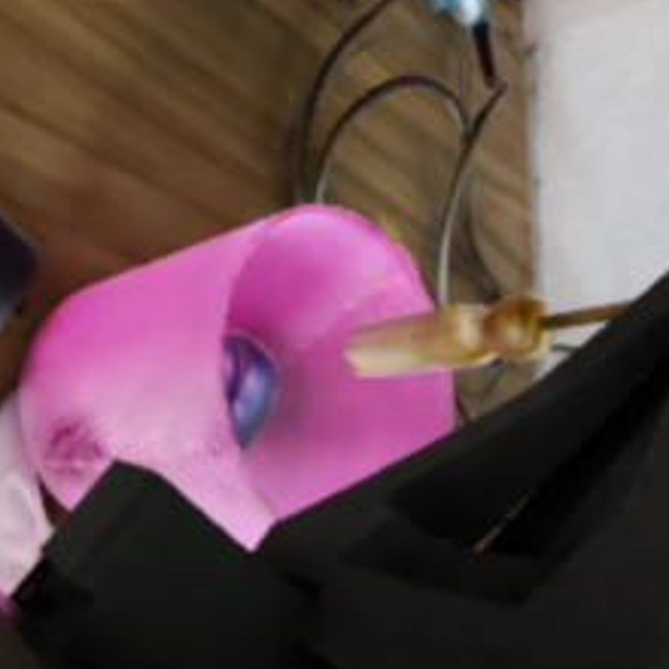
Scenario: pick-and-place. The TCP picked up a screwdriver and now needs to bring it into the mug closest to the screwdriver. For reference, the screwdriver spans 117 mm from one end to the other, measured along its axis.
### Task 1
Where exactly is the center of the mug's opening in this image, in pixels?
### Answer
[353, 377]
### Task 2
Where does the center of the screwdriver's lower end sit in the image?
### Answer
[359, 351]
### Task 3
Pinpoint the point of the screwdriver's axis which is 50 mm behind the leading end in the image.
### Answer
[517, 327]
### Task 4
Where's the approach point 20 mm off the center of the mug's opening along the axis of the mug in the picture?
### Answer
[423, 366]
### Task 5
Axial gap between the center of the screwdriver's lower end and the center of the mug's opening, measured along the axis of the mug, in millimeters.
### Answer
3.1 mm
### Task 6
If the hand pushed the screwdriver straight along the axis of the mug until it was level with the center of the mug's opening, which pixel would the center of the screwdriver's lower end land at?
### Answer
[349, 353]
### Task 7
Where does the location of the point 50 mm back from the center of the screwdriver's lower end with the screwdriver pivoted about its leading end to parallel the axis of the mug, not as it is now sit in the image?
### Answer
[553, 313]
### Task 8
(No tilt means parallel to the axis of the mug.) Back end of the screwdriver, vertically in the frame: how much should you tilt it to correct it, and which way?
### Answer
2°, up
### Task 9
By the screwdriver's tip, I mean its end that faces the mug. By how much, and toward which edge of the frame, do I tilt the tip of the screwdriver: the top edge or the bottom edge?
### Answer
2° toward the bottom edge
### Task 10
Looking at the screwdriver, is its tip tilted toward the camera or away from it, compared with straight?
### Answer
away
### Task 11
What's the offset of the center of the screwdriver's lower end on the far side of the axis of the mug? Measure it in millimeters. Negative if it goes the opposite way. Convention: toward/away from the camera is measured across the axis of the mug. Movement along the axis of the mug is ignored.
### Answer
0.3
